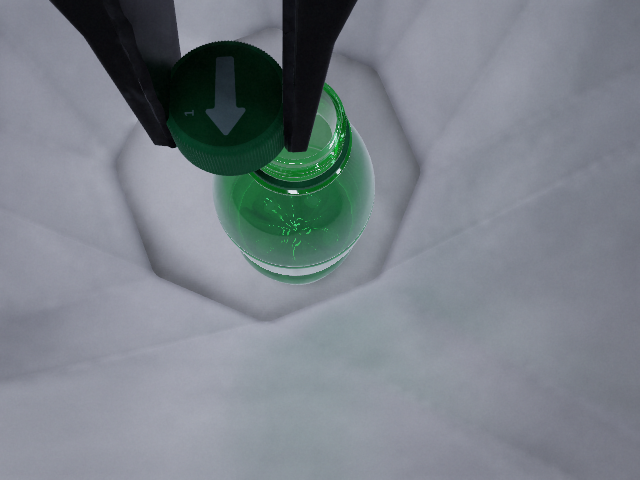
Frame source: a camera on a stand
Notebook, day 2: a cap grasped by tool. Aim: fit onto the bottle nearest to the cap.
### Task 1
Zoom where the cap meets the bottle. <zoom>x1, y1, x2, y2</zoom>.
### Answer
<zoom>0, 0, 370, 370</zoom>
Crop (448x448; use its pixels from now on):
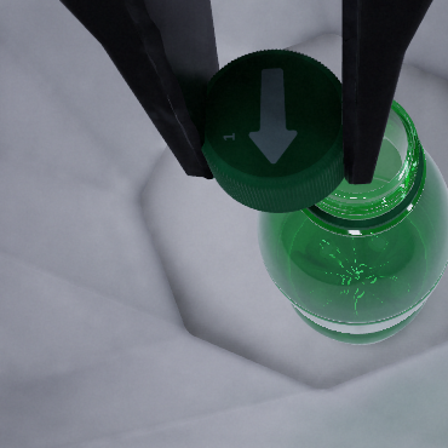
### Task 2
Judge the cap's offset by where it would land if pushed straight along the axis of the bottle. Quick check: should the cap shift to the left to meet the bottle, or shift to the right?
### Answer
It should shift to the right.
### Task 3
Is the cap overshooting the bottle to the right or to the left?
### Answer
left
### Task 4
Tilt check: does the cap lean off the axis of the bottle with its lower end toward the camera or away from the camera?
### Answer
toward
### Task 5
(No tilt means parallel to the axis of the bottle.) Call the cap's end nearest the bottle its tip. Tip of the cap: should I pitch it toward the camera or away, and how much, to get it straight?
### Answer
Away, 6.3°
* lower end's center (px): (280, 145)
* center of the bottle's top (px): (356, 142)
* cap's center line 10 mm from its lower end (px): (274, 120)
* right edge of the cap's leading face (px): (353, 135)
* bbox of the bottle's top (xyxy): [297, 88, 414, 199]
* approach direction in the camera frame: [-0.04, 0.17, 0.99]
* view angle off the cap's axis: 28.0°
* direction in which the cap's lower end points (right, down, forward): [-0.02, 0.27, 0.96]
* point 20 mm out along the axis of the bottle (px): (355, 102)
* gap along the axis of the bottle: 3.9 mm
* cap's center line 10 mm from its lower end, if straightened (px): (275, 126)
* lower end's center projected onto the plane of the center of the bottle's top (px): (282, 152)
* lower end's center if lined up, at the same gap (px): (356, 135)
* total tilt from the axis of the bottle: 6.3°
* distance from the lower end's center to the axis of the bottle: 15.5 mm
